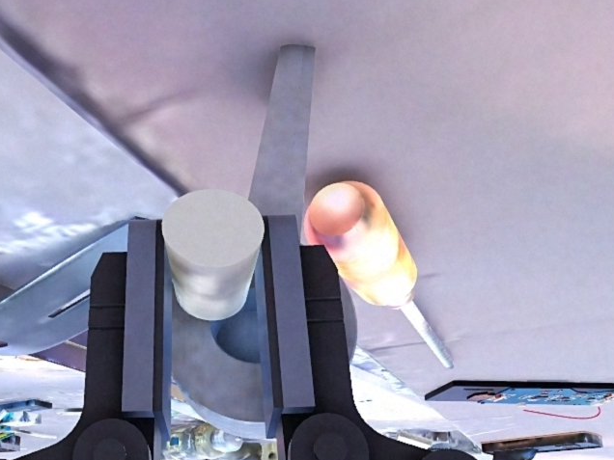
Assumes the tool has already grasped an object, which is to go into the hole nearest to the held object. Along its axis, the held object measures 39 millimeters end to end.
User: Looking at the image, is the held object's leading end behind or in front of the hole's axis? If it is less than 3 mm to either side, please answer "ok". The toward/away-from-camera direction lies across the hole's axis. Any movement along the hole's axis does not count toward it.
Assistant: behind
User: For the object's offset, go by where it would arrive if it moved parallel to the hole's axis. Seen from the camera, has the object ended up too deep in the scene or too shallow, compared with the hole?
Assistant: Too deep
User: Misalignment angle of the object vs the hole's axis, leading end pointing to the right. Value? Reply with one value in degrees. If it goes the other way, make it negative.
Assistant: -4
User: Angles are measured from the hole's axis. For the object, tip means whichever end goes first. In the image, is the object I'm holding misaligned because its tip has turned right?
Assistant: No
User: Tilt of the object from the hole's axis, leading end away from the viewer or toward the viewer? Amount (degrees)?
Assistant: 1° away
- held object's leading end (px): (211, 293)
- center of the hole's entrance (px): (256, 324)
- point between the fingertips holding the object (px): (213, 271)
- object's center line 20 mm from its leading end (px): (212, 263)
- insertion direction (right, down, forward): [0.10, 0.29, 0.95]
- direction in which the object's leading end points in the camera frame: [0.03, 0.28, 0.96]
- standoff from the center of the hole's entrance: 2.6 mm
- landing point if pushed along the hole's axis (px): (211, 296)
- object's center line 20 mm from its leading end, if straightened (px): (204, 262)
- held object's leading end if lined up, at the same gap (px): (256, 321)
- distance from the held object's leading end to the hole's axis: 12.3 mm
